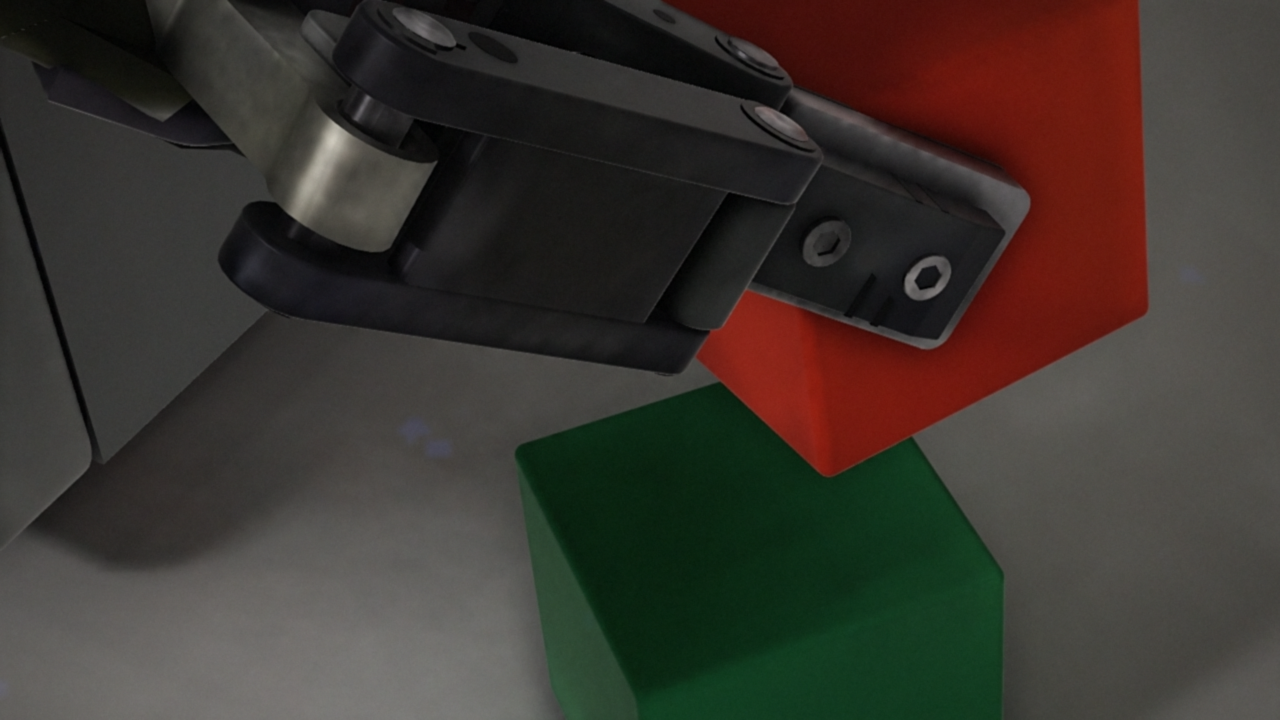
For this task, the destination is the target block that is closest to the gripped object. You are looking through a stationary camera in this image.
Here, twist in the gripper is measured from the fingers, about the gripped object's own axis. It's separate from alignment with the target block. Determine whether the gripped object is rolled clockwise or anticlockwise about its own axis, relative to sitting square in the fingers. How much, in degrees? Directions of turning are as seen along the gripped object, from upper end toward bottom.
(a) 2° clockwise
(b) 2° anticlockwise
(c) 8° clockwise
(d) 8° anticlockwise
d
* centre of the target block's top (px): [750, 505]
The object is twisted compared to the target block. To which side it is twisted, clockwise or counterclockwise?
Counterclockwise
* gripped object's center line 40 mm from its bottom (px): [850, 42]
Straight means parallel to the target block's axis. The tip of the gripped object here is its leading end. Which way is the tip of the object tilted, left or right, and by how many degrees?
Right, 4 degrees
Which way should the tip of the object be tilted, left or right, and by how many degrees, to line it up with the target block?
Left, 4 degrees
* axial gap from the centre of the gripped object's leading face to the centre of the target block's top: 19 mm
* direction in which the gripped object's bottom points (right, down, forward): [0.14, 0.77, 0.62]
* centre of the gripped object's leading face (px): [879, 304]
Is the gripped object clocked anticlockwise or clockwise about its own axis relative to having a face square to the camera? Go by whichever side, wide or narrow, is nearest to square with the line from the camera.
anticlockwise
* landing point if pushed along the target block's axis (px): [883, 410]
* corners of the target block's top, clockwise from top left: [509, 442], [849, 335], [1009, 573], [637, 699]
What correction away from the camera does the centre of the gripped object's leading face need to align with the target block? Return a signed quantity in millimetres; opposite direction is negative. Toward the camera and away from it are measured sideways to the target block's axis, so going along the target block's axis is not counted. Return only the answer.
-17
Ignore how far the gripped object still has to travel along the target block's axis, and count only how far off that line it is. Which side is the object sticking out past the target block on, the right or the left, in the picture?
right
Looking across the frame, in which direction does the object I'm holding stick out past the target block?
To the right.
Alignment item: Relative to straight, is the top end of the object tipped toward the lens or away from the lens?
The top end is tipped 3° away from the lens.
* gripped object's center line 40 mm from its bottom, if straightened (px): [872, 51]
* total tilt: 5°
